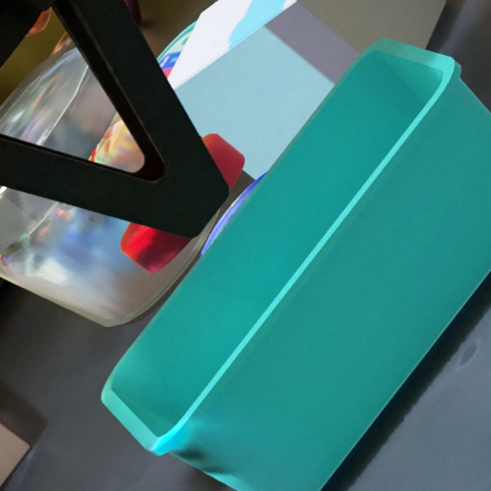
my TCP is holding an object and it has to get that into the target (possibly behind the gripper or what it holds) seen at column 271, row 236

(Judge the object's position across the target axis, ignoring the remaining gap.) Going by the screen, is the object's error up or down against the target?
The error is down on the screen.
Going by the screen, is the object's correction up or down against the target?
The correction is up on the screen.
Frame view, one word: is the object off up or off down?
down
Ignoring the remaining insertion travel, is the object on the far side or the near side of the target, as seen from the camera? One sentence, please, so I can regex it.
It is on the far side.
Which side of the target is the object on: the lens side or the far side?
the far side
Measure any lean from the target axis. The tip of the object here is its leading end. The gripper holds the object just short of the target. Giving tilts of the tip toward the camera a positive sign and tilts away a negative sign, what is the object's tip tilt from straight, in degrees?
+7°
